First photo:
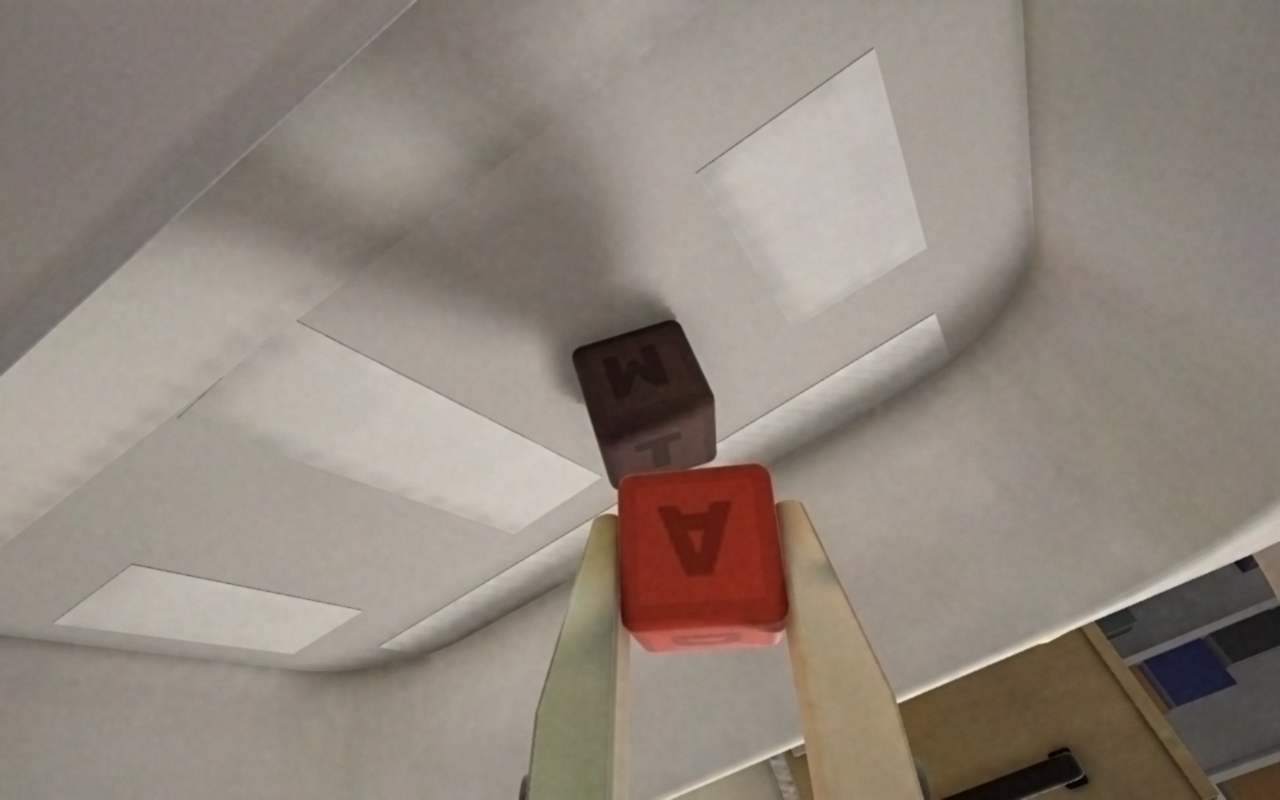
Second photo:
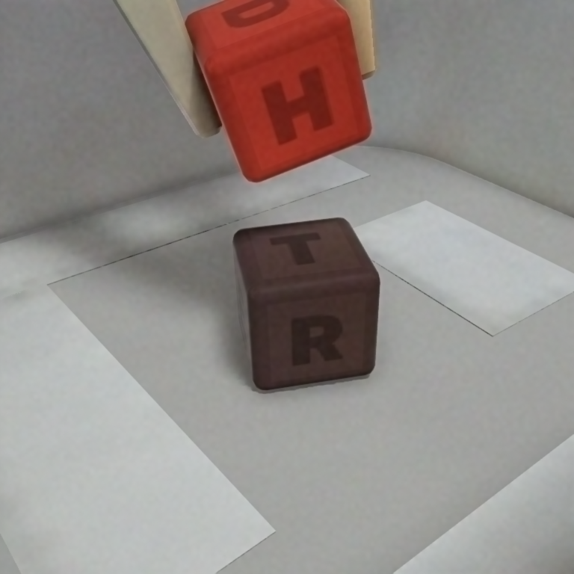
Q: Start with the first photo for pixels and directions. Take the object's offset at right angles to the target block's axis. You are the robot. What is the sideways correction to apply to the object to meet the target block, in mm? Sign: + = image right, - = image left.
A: -4.3 mm

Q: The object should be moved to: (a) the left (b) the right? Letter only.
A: a

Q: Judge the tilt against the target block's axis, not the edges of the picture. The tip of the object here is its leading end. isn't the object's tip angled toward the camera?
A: yes

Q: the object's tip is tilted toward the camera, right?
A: yes

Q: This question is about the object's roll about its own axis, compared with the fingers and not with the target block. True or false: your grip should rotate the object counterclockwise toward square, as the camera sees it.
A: False

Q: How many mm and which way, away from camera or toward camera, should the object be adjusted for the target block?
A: 16.9 mm away from the camera.

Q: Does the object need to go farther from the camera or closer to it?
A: Farther from the camera, by 16.9 mm.

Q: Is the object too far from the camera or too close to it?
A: Too close to the camera, by 16.9 mm.

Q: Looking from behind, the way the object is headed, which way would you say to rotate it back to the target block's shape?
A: Clockwise.

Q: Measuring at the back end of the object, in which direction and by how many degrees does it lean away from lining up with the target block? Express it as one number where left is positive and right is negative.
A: +16°

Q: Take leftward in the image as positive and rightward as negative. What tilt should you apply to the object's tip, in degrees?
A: 16°
